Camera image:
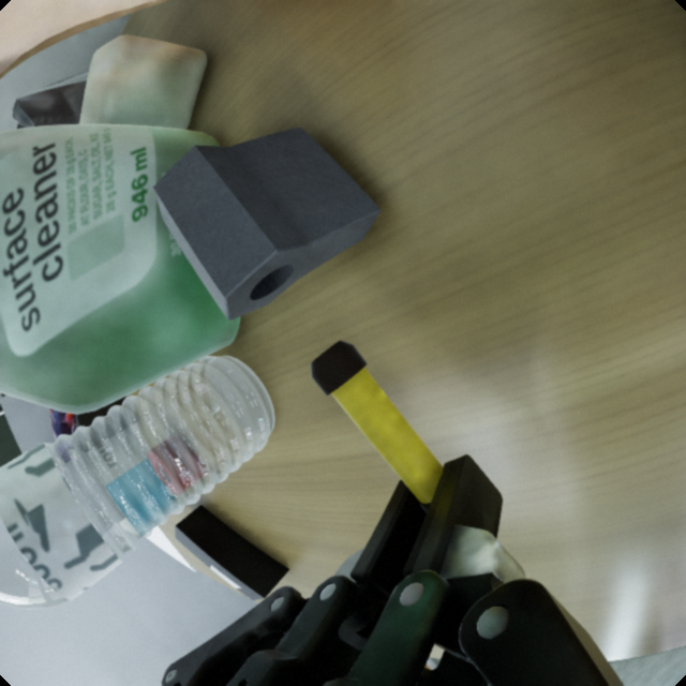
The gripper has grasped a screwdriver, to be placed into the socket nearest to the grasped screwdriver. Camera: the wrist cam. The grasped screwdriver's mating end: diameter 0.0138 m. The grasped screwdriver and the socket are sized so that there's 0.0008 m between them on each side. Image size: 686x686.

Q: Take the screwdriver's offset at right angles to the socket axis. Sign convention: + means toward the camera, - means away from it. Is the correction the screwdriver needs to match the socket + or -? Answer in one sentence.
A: The correction is -.
